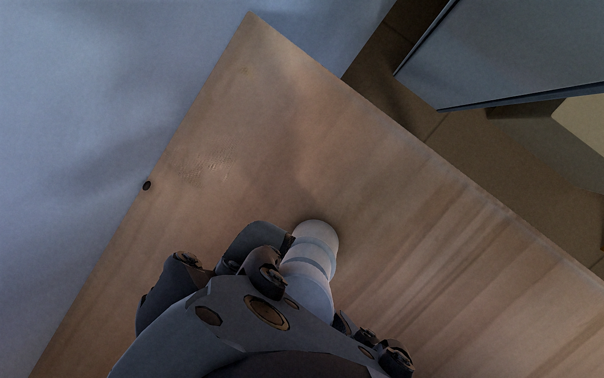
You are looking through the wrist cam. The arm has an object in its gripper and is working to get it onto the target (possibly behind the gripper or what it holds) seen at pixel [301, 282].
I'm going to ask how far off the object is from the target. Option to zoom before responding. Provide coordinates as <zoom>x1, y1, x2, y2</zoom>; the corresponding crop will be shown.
<zoom>250, 220, 380, 350</zoom>
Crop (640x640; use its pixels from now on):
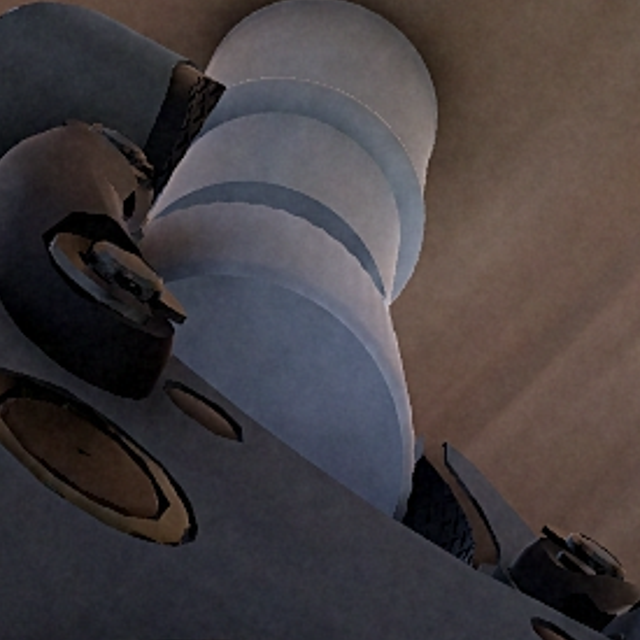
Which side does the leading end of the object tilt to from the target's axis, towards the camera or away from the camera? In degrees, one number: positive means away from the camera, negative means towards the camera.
13
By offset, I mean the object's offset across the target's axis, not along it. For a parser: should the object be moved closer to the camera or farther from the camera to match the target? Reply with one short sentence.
It should be moved farther from the camera.
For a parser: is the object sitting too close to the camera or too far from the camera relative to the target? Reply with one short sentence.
It is too close to the camera.
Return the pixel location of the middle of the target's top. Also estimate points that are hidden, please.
(253, 306)
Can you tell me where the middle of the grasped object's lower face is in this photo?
(230, 369)
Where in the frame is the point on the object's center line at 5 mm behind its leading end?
(228, 385)
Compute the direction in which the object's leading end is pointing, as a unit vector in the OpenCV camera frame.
[0.02, -0.01, 1.00]
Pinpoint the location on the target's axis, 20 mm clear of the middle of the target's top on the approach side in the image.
(224, 394)
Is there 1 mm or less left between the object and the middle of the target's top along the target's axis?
No
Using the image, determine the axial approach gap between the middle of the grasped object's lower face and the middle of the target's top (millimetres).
18
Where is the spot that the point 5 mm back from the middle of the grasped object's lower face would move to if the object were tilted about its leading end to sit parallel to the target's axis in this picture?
(222, 393)
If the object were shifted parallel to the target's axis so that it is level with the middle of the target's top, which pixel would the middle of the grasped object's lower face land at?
(257, 289)
